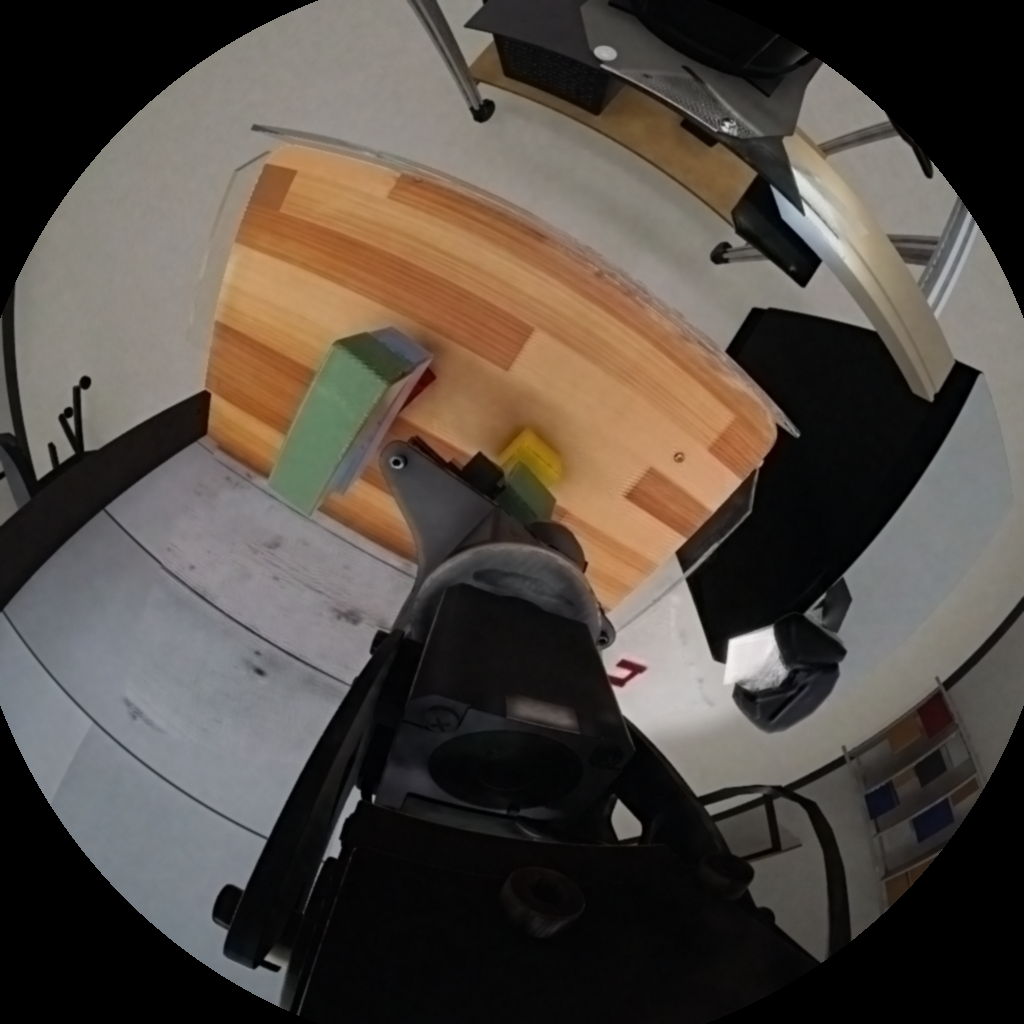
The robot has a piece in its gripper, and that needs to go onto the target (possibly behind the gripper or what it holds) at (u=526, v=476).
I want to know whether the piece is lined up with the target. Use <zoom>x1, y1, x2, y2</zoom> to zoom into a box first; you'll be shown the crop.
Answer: <zoom>420, 380, 610, 570</zoom>
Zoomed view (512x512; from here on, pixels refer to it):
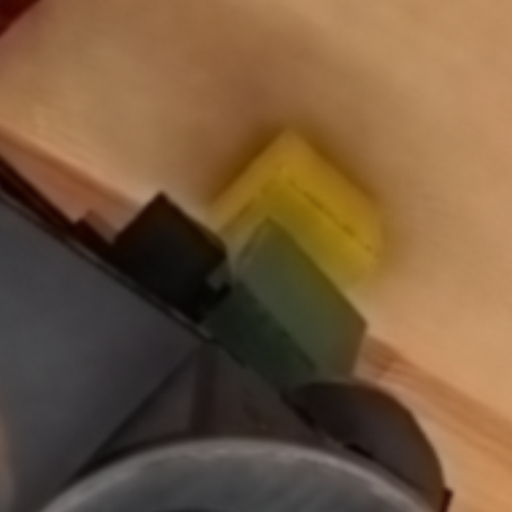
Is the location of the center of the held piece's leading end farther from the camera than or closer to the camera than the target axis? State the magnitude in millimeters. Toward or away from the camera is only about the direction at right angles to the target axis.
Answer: 4.2 mm closer
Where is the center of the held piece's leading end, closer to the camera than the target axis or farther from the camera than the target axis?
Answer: Closer
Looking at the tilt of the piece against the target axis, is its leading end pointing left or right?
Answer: Right
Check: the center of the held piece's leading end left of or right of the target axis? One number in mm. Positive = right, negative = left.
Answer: -2.8
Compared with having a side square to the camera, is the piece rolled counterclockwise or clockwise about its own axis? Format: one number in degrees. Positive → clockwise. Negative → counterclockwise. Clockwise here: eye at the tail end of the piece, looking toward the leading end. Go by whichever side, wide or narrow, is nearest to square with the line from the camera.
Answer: 24
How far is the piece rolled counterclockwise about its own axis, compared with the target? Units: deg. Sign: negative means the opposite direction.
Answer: -5
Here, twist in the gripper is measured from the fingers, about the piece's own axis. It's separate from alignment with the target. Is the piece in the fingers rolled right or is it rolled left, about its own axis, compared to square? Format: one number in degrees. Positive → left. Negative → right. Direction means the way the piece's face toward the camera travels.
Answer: -5
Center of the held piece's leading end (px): (263, 309)
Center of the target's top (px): (285, 259)
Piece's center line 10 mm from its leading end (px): (251, 335)
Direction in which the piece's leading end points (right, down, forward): [0.24, -0.49, 0.84]
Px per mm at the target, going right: 4.7
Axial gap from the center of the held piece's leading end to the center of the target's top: 29.4 mm
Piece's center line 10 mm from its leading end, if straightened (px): (259, 338)
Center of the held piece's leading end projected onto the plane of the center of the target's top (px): (275, 240)
